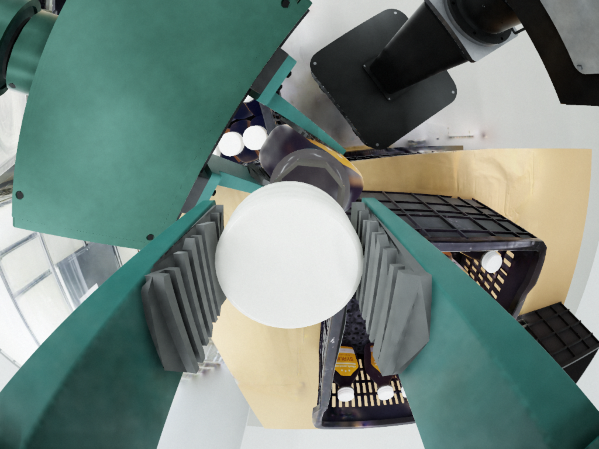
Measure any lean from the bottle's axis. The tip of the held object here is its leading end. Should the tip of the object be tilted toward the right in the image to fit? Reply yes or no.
yes
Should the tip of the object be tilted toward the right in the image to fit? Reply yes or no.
yes
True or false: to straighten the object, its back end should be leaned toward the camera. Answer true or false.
false
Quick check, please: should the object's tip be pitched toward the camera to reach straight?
Yes
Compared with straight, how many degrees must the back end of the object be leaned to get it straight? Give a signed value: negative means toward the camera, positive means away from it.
+2°
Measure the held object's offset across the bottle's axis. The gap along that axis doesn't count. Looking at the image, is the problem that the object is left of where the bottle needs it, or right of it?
It's left of it.
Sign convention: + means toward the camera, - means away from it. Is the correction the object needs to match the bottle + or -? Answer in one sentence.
The correction is +.
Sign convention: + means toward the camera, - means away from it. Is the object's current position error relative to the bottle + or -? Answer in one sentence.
The error is -.
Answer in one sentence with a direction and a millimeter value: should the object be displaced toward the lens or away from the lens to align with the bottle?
It should be displaced 5.5 mm toward the lens.
